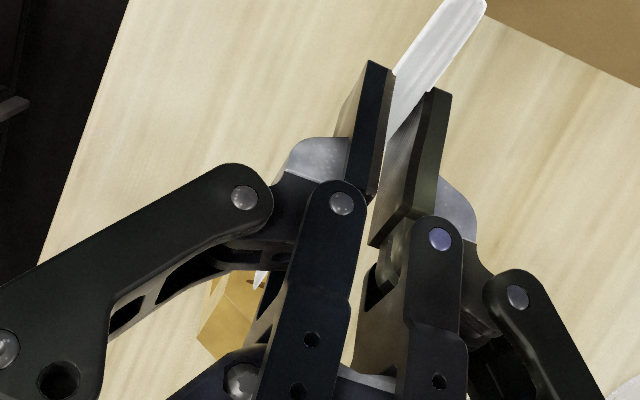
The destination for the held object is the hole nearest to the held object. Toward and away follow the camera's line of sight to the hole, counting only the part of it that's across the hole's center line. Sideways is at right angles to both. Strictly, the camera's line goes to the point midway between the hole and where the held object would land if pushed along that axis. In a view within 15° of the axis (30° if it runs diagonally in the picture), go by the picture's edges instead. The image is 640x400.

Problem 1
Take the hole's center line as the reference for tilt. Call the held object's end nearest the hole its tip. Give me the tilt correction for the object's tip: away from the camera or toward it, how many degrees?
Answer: Toward the camera, 12°
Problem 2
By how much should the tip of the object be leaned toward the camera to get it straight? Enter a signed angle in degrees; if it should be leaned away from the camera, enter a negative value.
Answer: 12°
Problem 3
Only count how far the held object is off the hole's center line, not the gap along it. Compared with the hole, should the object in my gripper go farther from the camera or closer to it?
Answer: It should go farther from the camera.
